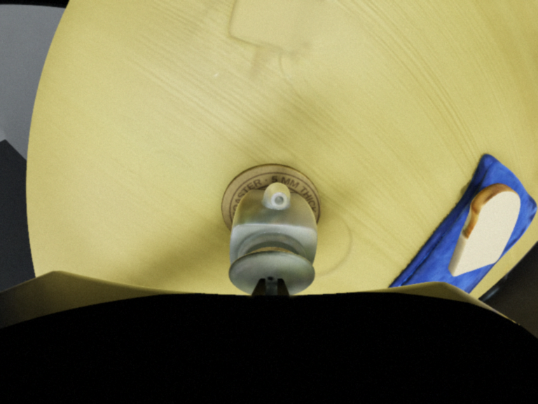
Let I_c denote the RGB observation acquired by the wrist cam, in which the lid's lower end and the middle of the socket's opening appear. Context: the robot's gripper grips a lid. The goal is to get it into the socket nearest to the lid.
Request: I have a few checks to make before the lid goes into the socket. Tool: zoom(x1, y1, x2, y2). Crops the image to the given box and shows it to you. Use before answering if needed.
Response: zoom(210, 180, 330, 300)
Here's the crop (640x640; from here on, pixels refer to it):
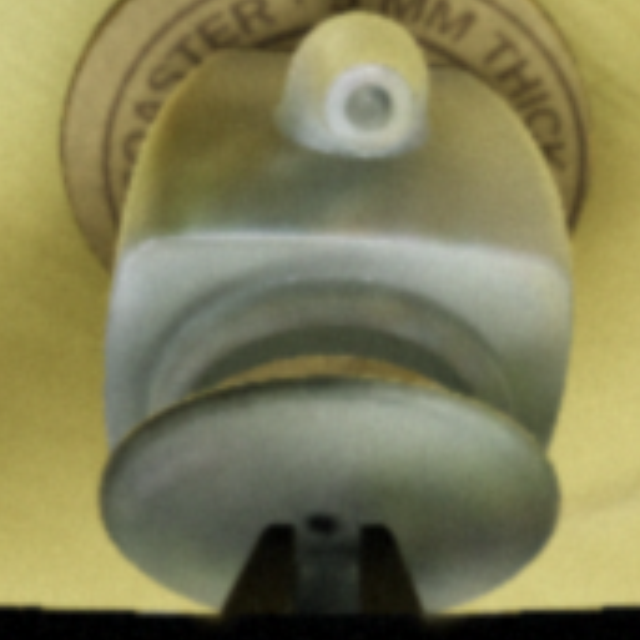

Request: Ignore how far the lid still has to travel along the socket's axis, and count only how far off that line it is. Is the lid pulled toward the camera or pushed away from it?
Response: pulled

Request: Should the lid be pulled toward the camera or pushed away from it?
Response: pushed

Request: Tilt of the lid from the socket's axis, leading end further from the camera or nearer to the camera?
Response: nearer

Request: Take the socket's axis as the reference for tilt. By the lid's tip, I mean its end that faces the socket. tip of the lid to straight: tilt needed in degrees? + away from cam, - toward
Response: +10°

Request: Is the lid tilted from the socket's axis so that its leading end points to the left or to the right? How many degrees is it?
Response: 0°

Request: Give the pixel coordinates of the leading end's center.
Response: [330, 442]

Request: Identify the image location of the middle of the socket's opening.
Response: [332, 445]

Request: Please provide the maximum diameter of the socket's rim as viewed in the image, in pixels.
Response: 308

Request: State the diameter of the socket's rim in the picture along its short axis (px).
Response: 212

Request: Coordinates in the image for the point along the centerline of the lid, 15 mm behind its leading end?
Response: [329, 546]

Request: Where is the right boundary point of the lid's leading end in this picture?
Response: [476, 442]

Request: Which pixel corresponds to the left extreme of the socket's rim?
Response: [177, 442]

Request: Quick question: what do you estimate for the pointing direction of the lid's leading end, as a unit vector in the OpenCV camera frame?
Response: [0.02, -0.66, 0.75]

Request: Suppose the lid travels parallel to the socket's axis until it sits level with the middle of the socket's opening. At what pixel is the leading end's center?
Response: [330, 410]

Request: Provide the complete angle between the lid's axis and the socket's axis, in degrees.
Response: 10
